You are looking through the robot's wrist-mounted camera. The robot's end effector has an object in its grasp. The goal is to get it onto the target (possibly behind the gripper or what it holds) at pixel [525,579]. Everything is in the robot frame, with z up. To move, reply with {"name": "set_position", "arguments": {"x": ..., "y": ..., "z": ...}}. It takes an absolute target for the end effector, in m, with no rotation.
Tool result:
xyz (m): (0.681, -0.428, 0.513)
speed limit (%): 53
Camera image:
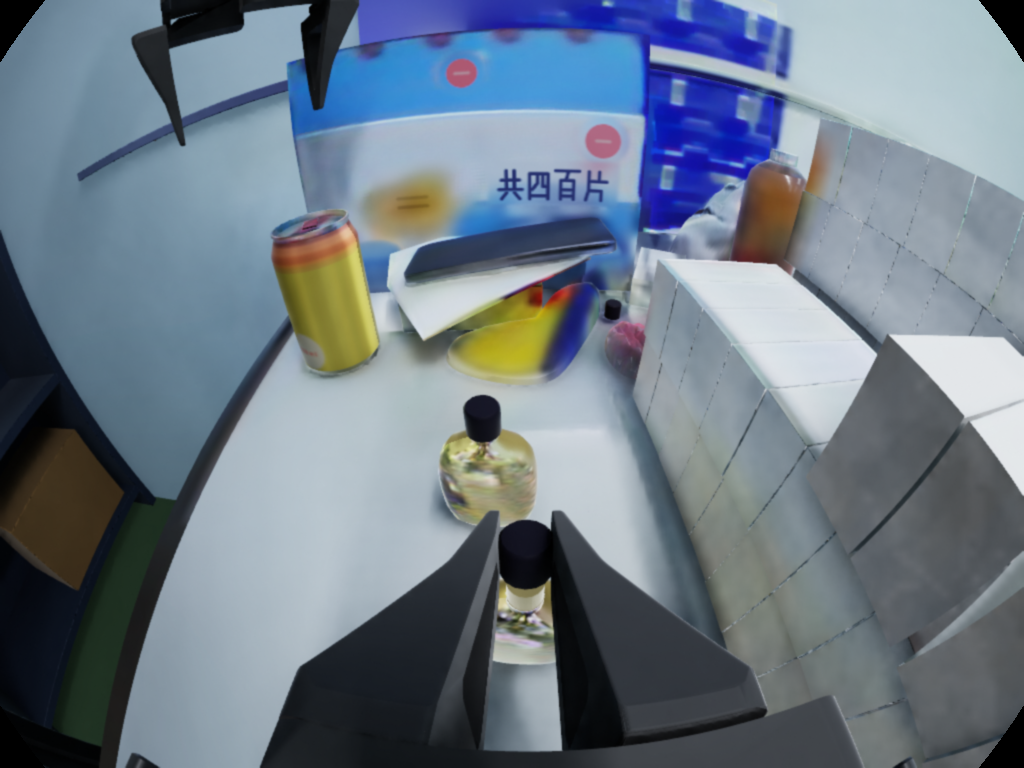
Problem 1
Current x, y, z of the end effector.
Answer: (0.681, -0.428, 0.513)
